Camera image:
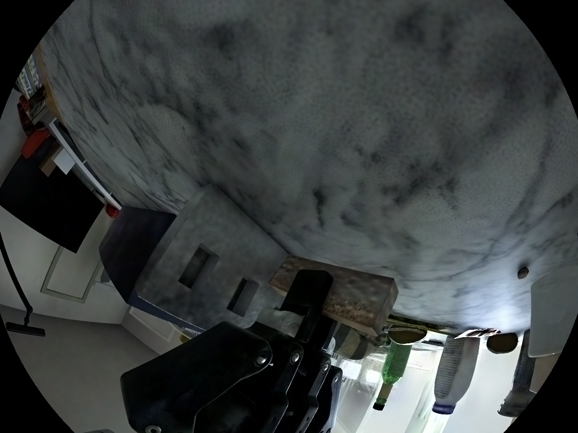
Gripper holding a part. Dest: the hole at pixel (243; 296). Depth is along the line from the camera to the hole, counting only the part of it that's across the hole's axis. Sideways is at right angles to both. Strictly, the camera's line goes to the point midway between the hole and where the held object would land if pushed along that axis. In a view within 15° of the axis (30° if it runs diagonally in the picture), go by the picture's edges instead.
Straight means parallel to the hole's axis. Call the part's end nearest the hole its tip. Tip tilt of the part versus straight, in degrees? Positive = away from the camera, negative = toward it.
+5°
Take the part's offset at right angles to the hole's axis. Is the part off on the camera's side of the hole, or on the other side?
the other side
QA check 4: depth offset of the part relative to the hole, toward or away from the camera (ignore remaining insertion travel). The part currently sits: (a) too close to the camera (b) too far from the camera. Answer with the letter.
b
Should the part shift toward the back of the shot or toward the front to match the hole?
Toward the front
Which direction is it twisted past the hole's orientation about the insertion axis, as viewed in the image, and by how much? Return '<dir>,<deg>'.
clockwise,7
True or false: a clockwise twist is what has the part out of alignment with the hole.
True
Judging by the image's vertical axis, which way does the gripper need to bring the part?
Down
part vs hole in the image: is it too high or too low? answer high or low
high
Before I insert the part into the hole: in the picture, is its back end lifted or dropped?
Dropped
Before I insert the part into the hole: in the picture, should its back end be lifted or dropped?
Lifted
